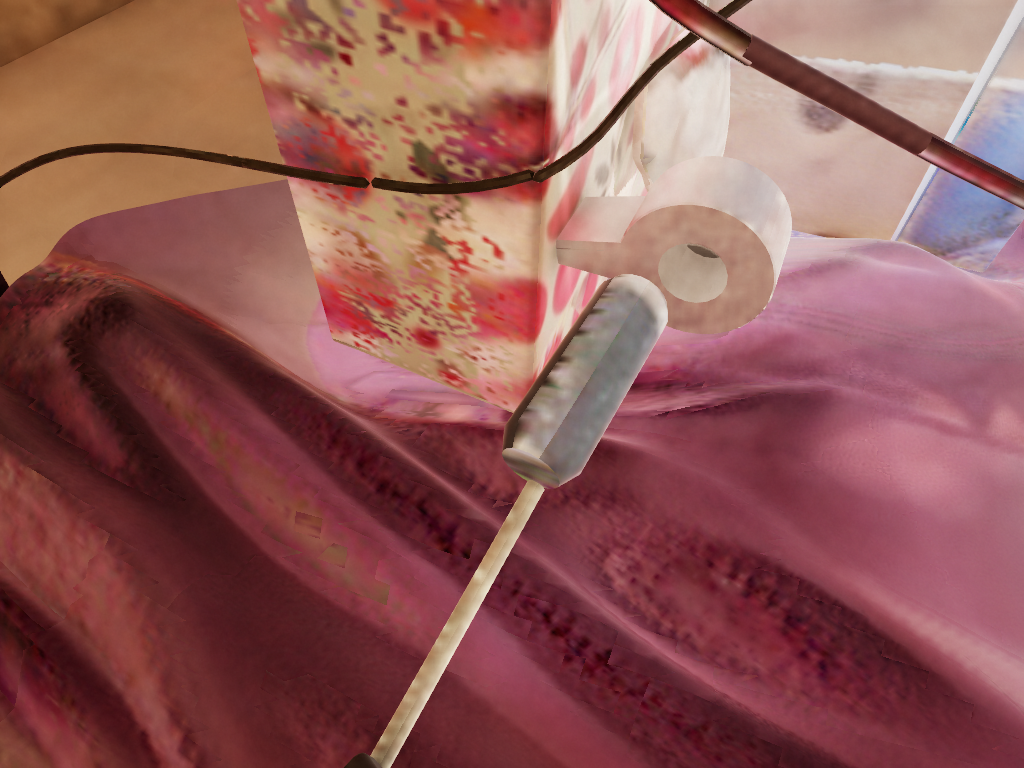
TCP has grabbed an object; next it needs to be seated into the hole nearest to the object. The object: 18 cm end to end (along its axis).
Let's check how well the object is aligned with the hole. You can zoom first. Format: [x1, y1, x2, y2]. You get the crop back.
[410, 60, 870, 520]
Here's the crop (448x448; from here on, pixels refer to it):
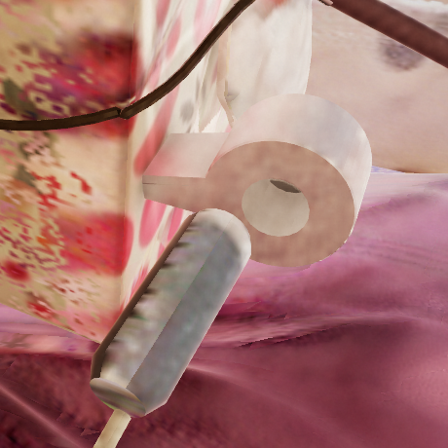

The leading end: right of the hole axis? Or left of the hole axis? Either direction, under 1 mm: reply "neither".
Left

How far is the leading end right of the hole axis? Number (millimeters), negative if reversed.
-12

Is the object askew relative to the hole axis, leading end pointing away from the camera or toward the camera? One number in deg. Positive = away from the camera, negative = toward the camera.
-9

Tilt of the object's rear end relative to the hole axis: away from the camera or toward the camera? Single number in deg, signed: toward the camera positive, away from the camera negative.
-9

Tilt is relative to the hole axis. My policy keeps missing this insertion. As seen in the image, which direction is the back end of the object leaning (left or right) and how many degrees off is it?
Left, 4 degrees

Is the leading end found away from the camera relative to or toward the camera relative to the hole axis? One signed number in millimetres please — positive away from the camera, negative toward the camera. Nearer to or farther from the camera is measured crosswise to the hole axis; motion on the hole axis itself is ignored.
-12

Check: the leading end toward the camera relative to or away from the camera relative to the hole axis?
Toward
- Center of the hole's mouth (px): [274, 208]
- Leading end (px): [222, 229]
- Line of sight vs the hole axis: 38°
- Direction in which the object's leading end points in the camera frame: [0.49, -0.74, 0.46]
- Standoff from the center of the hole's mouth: 34 mm
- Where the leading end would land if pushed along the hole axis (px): [253, 167]
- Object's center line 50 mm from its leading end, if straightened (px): [161, 351]
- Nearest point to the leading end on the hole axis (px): [246, 272]
